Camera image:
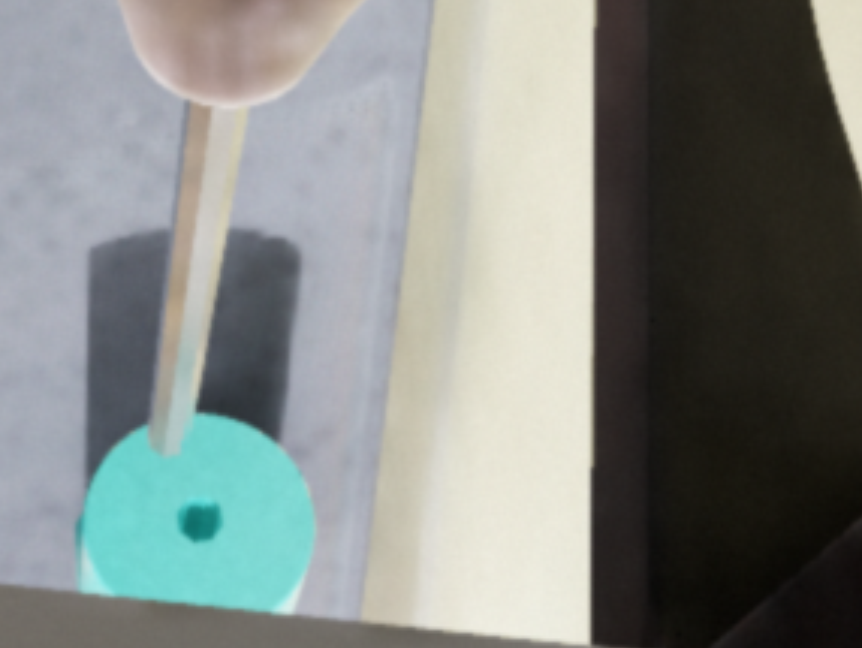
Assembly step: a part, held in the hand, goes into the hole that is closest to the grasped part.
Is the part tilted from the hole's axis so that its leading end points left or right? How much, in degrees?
Left, 1°
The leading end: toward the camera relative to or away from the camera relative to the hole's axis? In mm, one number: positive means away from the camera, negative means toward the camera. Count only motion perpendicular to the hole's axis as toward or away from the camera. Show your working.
Leading end at (168, 439), hole at (199, 519)
Gap along the axis ≈ 26.8 mm
Pushed straight in, it lands at (158, 524)
Its miss has a component of 11.7 px toward the camera
Scale that way ≈ 7.09 px/mm
Offset = 11.7 / 7.09 = 1.7 mm
Final answer: -1.7
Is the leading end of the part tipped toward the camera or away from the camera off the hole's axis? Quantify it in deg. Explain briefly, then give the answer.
If it were straight, the part would be seen about 25° from end-on
It's seen about 21° from end-on
Its rear end leans 25 - 21 = 4° toward the camera, so its leading end points away from the camera
Final answer: Away, 4°
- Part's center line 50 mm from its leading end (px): (196, 250)
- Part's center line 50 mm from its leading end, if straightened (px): (194, 220)
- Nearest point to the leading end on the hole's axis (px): (214, 433)
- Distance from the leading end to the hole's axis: 5.7 mm
